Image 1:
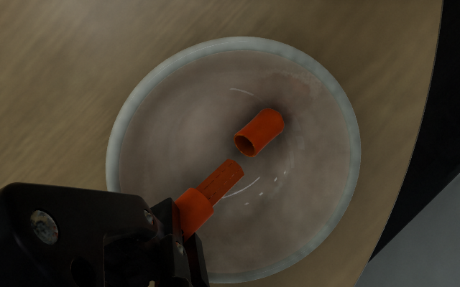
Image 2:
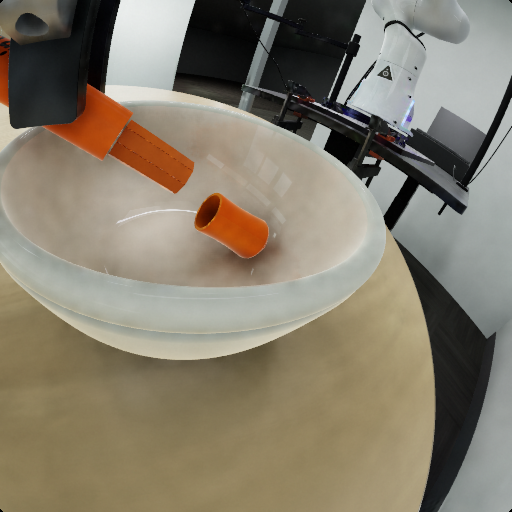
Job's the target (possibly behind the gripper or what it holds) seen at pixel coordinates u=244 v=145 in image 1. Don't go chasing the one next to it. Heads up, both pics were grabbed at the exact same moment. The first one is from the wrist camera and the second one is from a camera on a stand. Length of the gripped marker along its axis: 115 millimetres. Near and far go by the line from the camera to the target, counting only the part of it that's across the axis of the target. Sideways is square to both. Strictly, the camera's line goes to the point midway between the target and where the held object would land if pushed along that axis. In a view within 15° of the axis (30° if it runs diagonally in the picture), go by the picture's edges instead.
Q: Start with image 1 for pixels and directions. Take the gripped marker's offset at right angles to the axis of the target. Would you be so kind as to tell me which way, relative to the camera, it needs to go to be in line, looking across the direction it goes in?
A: Away from the camera
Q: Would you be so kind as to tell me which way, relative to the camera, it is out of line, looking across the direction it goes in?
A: Toward the camera
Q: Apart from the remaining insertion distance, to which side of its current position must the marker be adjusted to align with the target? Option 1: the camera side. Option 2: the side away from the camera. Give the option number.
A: 2
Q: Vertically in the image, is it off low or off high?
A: Low
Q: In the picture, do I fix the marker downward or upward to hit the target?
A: Fix it upward in the picture.
